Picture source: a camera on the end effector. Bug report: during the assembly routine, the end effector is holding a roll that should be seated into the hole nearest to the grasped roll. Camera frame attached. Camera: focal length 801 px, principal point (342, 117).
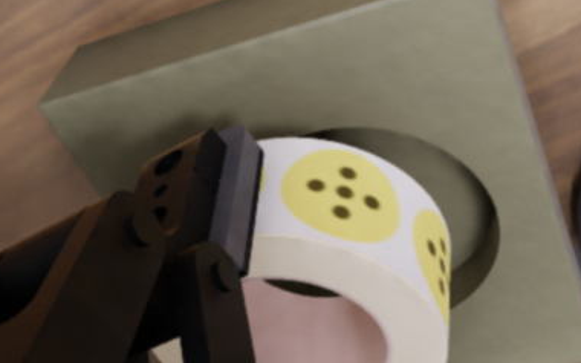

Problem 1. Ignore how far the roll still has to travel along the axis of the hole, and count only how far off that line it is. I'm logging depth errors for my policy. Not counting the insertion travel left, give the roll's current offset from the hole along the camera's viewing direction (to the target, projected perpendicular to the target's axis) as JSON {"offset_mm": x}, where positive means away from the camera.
{"offset_mm": -9}
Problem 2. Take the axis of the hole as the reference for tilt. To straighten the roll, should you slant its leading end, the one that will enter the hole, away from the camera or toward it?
away
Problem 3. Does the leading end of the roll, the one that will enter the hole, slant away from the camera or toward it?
toward
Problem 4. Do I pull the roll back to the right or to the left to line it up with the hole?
right
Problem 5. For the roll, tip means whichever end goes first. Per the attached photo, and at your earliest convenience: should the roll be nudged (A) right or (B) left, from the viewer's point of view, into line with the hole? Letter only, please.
A
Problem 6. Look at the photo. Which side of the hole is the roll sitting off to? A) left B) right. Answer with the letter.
A
